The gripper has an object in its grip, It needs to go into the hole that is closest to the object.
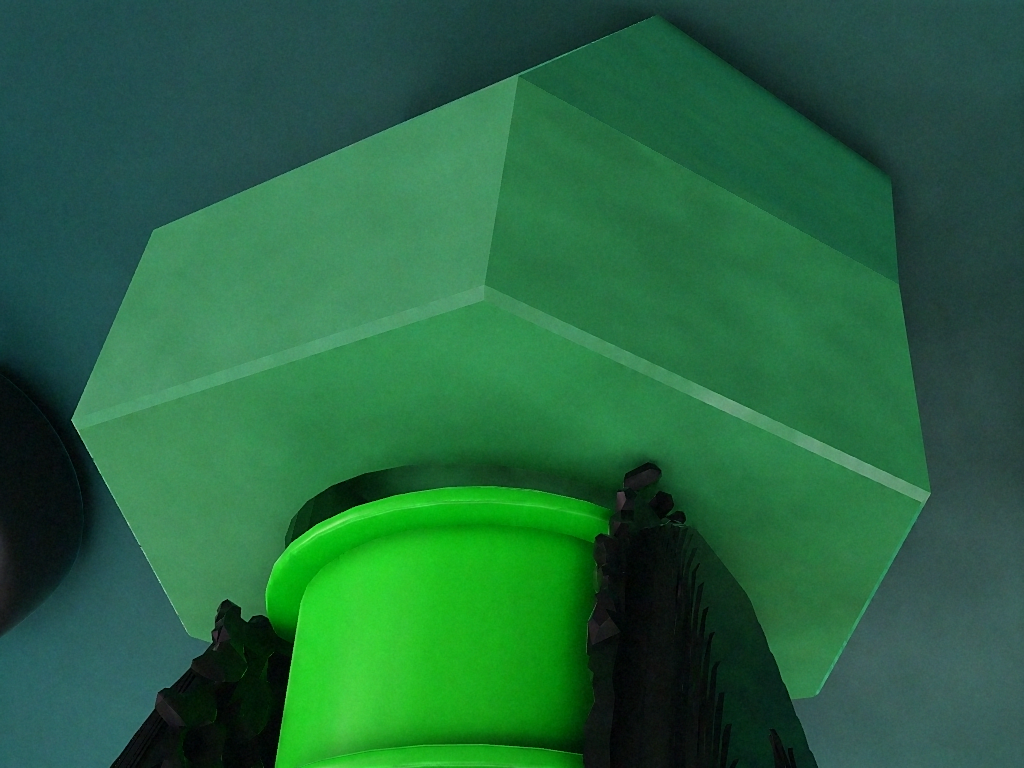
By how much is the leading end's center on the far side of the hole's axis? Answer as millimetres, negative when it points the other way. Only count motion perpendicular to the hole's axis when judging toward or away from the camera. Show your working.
Leading end at [487, 595], hole at [493, 580]
Gap along the axis ≈ 3.8 mm
Pushed straight in, it lands at [493, 554]
Its miss has a component of 26.3 px toward the camera
Scale that way ≈ 5.68 px/mm
Offset = 26.3 / 5.68 = 4.6 mm
Answer: -4.6
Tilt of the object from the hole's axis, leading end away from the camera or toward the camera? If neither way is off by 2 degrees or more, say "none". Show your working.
If it were straight, the object would be seen about 63° from end-on
It's seen about 60° from end-on
Its tail end leans 63 - 60 = 3° toward the camera, so its leading end points away from the camera
Answer: Away
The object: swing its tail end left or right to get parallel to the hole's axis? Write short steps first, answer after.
Leading end at [487, 595]
10 mm back along its center line: [483, 715]
If it were straight, that would be at [472, 716]
The difference has a component of 11.3 px right
At about 13.45 px/mm, that's 11.3 / 13.45 = 0.8 mm
Its tail end leans asin(0.8 / 10) = 5° that way, so its leading end points left
Answer: Left
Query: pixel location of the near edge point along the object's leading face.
[502, 470]
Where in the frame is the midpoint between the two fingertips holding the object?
[477, 596]
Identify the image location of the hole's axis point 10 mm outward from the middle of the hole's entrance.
[478, 692]
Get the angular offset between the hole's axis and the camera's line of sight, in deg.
63 degrees
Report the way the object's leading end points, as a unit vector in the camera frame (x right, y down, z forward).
[0.02, -0.76, 0.65]
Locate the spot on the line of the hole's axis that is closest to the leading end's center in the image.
[487, 621]
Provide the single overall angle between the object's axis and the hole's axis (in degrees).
6 degrees
